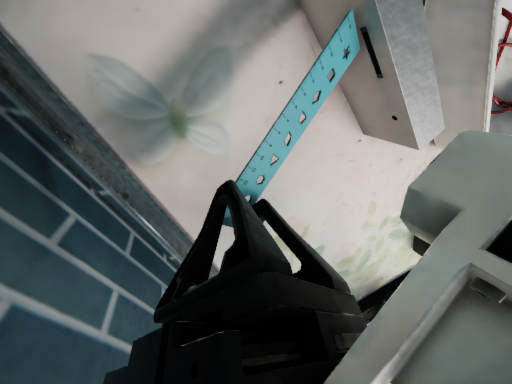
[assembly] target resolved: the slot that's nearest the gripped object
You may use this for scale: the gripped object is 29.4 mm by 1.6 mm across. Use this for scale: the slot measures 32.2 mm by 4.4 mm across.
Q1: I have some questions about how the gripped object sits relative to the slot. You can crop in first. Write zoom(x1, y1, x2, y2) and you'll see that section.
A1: zoom(180, 0, 410, 230)
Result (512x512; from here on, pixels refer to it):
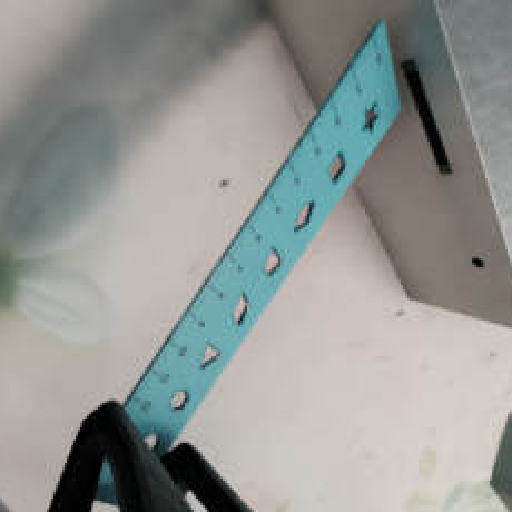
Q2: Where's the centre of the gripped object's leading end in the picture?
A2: (391, 67)
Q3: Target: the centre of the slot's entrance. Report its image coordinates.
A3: (428, 121)
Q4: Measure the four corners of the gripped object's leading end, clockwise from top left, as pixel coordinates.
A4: (379, 17), (384, 17), (401, 109), (397, 109)
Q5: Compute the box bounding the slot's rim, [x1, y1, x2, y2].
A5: [405, 70, 448, 165]
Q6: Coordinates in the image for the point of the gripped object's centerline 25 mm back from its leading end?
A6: (342, 140)
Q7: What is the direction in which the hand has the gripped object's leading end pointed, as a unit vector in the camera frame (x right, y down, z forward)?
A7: [0.56, -0.83, -0.08]
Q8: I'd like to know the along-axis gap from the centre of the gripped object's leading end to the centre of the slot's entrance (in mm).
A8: 3.4
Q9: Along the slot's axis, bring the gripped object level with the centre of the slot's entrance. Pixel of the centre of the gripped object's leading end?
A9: (400, 58)
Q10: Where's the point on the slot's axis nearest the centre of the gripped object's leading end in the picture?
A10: (419, 129)
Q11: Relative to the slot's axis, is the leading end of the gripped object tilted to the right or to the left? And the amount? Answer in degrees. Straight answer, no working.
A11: 11 deg left
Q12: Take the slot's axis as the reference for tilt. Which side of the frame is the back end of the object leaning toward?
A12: Right
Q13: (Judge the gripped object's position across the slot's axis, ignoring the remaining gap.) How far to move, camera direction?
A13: 6.9 mm away from the camera.
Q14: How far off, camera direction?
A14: 6.9 mm too close to the camera.
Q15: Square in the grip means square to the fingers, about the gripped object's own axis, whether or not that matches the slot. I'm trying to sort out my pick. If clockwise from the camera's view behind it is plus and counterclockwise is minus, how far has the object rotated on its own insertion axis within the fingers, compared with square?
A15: 14°
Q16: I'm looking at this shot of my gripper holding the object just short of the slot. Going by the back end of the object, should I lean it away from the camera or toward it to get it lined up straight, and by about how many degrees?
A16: Away from the camera, 4°
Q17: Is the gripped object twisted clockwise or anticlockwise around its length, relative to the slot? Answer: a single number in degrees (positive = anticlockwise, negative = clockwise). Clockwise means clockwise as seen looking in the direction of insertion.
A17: -19
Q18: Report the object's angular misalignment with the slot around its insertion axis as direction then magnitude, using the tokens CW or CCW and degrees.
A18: CW 19
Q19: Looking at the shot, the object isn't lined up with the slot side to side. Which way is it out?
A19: Left
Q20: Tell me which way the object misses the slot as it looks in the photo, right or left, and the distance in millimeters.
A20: Left, 19.7 millimeters
